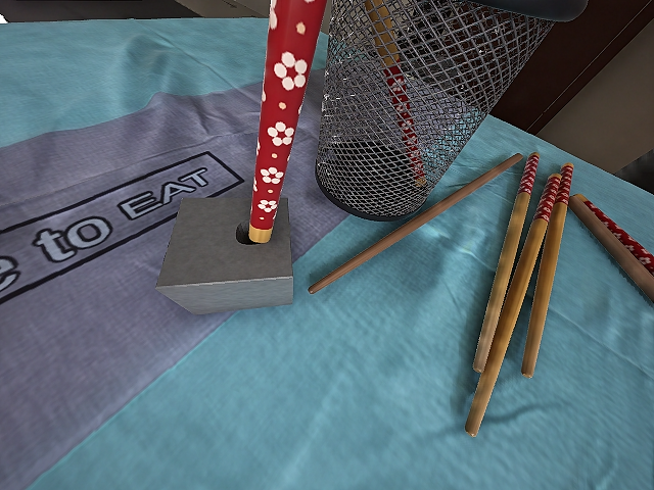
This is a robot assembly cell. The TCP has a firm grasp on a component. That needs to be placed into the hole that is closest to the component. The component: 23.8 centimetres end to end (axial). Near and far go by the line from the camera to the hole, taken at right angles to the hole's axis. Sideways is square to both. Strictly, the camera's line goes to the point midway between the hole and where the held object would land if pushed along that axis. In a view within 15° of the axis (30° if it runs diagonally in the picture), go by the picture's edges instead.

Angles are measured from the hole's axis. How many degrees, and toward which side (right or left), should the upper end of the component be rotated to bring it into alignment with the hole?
11.7° to the left

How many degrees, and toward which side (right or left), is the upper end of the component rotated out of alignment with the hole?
11.7° to the right

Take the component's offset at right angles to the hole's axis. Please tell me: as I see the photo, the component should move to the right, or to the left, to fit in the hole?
To the left

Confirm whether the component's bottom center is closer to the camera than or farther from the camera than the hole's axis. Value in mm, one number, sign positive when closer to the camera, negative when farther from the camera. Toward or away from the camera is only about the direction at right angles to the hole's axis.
3.5

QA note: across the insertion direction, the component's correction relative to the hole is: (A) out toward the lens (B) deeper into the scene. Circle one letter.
B
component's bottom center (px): (259, 235)
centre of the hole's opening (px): (252, 231)
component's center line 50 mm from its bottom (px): (285, 83)
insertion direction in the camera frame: [-0.15, 0.54, 0.83]
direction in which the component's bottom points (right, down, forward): [-0.35, 0.53, 0.77]
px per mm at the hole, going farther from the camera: 2.1
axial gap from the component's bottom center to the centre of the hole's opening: 1.4 mm
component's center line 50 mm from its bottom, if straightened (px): (223, 67)
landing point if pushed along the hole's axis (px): (260, 237)
